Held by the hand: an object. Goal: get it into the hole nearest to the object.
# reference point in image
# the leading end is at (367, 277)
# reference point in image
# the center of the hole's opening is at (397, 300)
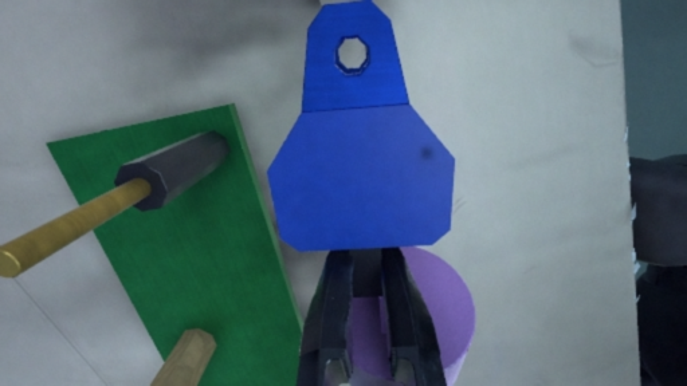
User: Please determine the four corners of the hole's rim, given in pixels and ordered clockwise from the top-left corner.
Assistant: (377, 273), (411, 272), (421, 332), (381, 333)
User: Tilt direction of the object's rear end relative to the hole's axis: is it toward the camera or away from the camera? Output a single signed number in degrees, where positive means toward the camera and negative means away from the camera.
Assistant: -16
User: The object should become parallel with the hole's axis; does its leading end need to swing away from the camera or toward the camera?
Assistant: Away
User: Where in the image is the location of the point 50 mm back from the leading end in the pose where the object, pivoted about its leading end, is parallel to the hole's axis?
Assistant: (360, 189)
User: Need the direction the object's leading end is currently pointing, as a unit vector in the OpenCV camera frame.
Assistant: [0.09, 0.90, 0.43]
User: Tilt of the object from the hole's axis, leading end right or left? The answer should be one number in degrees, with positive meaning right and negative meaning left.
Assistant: 1
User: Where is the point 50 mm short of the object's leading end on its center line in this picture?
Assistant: (359, 168)
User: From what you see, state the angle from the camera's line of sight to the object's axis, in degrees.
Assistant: 50°
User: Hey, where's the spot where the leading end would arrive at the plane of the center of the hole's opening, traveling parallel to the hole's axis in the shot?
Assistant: (367, 286)
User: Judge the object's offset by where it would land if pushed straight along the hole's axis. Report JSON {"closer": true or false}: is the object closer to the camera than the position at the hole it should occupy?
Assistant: {"closer": false}
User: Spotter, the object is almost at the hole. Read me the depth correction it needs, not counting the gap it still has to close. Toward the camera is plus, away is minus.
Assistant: +7 mm
